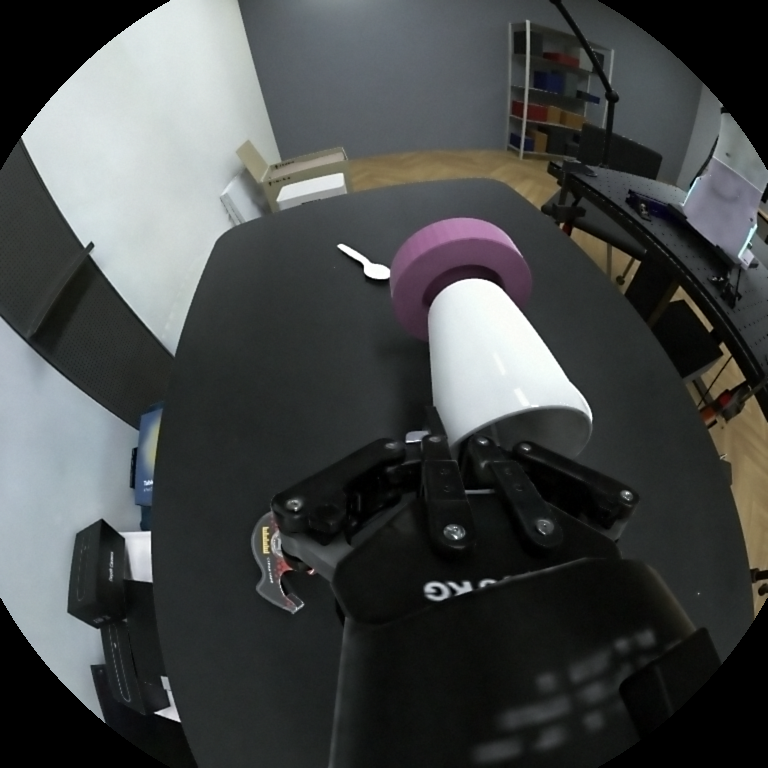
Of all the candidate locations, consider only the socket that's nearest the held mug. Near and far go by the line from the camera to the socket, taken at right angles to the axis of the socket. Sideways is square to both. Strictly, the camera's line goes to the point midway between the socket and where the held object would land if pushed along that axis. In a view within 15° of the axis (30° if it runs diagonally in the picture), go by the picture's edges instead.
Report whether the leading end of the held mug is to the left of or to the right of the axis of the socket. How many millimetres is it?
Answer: Left, 0.5 mm
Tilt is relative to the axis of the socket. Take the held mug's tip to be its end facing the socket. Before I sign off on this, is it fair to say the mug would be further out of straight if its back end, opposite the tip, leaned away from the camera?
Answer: No
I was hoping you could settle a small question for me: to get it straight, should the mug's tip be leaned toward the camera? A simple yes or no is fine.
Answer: Yes
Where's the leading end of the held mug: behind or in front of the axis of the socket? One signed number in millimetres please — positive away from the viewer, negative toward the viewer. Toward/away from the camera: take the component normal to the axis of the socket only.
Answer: -10.3
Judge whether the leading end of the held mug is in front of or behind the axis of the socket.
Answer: In front
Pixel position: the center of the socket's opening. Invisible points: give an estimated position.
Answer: [464, 299]
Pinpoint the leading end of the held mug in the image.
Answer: [469, 316]
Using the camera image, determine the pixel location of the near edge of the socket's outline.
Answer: [453, 267]
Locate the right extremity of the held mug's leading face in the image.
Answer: [509, 302]
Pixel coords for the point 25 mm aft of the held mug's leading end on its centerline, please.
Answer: [477, 334]
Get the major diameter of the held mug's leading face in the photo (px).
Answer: 83 px
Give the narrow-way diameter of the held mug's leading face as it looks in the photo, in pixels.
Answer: 69 px
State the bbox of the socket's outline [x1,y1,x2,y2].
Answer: [421, 264, 505, 328]
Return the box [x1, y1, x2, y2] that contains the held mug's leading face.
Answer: [427, 278, 509, 348]
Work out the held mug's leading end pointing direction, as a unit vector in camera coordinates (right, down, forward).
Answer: [-0.01, -0.72, 0.69]
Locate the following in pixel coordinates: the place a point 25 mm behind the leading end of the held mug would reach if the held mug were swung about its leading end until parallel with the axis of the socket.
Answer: [477, 339]
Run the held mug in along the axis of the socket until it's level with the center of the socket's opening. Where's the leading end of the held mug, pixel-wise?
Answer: [461, 292]
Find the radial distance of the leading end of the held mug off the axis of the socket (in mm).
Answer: 10.3 mm
